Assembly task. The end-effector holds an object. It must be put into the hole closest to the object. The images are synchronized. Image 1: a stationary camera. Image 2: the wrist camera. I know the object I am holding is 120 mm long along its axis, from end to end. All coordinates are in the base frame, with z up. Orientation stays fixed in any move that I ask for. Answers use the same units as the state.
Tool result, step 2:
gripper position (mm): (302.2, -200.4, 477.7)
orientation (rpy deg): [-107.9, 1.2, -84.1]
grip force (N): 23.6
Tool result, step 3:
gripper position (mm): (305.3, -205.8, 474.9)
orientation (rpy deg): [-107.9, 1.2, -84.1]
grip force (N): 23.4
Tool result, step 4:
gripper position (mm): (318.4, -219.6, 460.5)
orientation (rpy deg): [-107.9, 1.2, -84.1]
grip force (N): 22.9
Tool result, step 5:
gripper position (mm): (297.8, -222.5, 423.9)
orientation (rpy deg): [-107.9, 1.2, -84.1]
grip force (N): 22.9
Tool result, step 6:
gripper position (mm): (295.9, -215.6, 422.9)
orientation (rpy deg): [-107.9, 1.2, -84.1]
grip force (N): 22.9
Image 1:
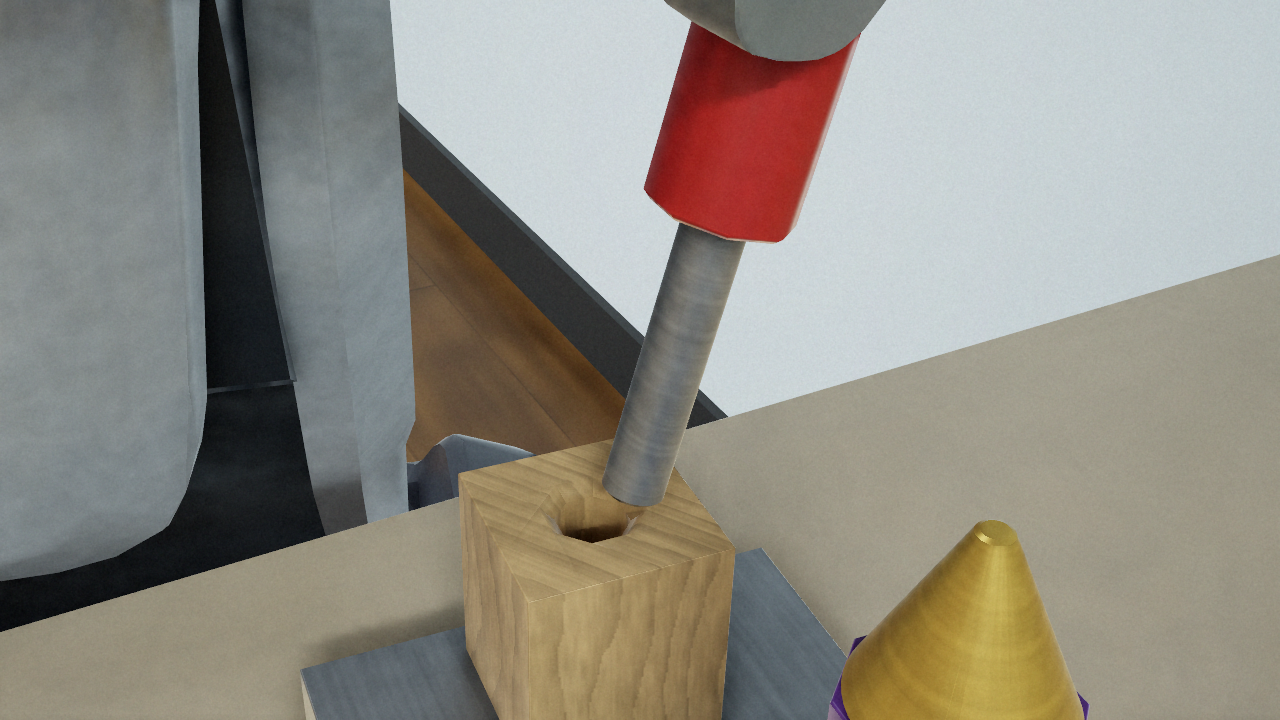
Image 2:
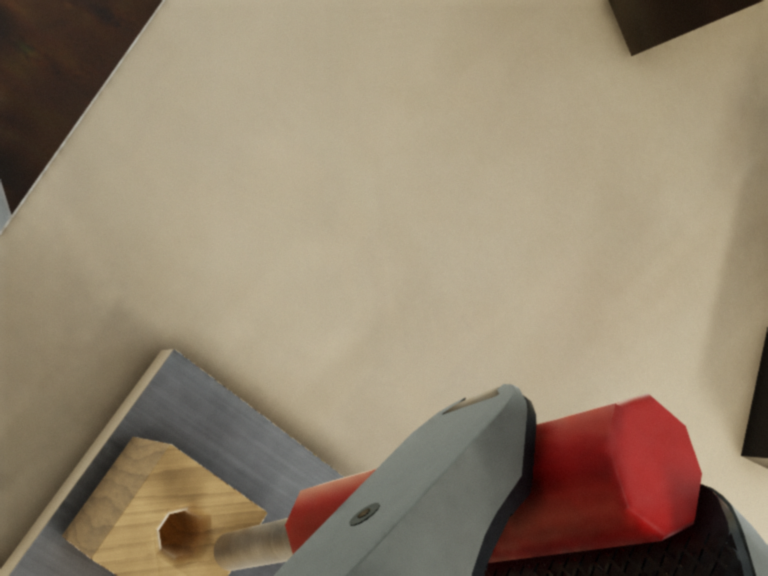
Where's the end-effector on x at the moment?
295.9 mm
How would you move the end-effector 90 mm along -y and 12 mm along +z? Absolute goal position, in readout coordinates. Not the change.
(295.9, -305.6, 434.9)
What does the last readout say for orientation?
[-107.9, 1.2, -84.1]
